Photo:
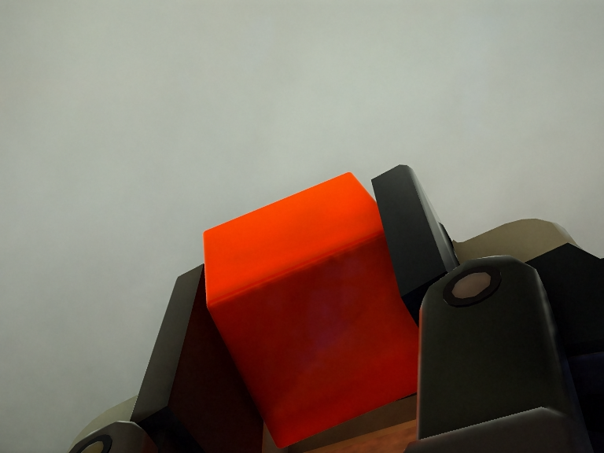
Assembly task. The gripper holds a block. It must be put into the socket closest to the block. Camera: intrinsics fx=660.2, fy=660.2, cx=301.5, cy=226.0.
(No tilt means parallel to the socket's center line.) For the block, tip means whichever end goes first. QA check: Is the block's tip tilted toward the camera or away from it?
The tip is tilted 5° away from the camera.
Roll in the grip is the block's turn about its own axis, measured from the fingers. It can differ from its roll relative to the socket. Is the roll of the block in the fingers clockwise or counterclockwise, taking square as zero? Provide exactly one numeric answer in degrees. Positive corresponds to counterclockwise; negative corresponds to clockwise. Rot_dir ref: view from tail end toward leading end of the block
10
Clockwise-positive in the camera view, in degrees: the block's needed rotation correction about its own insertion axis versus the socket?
9°
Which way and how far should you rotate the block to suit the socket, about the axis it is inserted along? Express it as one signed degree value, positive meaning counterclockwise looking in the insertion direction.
-9°
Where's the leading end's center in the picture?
(343, 366)
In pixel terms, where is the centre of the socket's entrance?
(333, 387)
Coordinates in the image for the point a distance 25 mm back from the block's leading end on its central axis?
(296, 249)
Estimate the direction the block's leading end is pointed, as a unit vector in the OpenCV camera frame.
[0.34, 0.86, 0.38]
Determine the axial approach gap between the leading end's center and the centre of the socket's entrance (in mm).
3.4 mm
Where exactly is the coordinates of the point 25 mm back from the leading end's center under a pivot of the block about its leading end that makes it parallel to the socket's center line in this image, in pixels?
(295, 244)
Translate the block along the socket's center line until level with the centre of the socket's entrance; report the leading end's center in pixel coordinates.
(350, 381)
